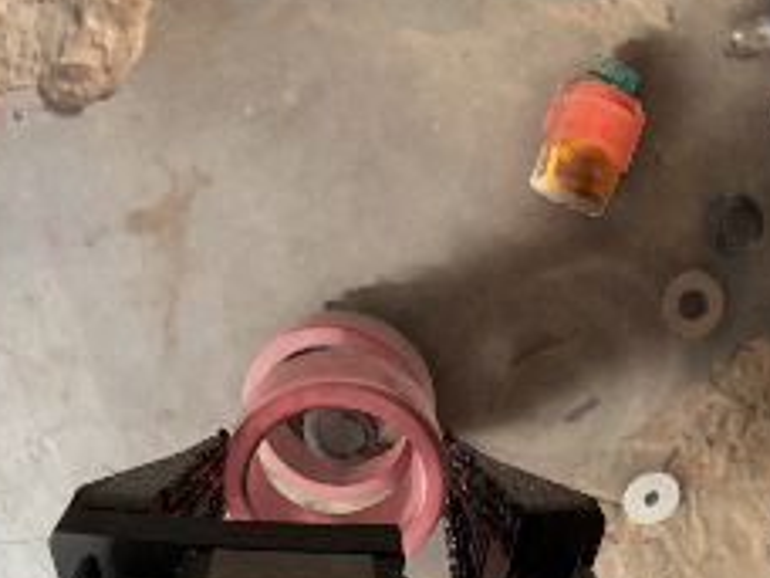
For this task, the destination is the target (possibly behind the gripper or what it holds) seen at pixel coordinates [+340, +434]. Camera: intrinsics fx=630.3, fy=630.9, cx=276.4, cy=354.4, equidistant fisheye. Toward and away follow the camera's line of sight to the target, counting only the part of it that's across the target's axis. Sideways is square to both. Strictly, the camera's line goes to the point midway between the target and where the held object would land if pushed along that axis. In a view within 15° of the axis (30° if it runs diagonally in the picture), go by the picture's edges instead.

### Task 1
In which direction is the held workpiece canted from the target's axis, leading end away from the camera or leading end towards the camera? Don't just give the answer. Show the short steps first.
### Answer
Leading end at [336, 446]
20 mm back along its center line: [336, 475]
If it were straight, that would be at [320, 474]
The difference has a component of 5.9 px towards the camera
At about 2.66 px/mm, that's 5.9 / 2.66 = 2.2 mm
Its rear end leans asin(2.2 / 20) = 6° that way, so its leading end points away from the camera
=> away
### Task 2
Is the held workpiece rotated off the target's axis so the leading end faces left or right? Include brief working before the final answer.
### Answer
Leading end at [336, 446]
20 mm back along its center line: [336, 475]
If it were straight, that would be at [320, 474]
The difference has a component of 13.9 px right
At about 3.17 px/mm, that's 13.9 / 3.17 = 4.4 mm
Its rear end leans asin(4.4 / 20) = 13° that way, so its leading end points left
=> left
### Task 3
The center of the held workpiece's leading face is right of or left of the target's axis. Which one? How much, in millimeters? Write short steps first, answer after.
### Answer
Leading end at [336, 446], target at [340, 434]
Gap along the axis ≈ 8.5 mm
Pushed straight on, it lands at [342, 435]
Its miss has a component of 1.7 px right
Scale that way ≈ 2.82 px/mm
Offset = 1.7 / 2.82 = 0.6 mm
=> 0.6 mm right
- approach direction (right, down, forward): [0.33, -0.32, 0.89]
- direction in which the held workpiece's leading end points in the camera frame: [0.09, -0.32, 0.94]
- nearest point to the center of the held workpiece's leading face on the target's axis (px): [334, 445]
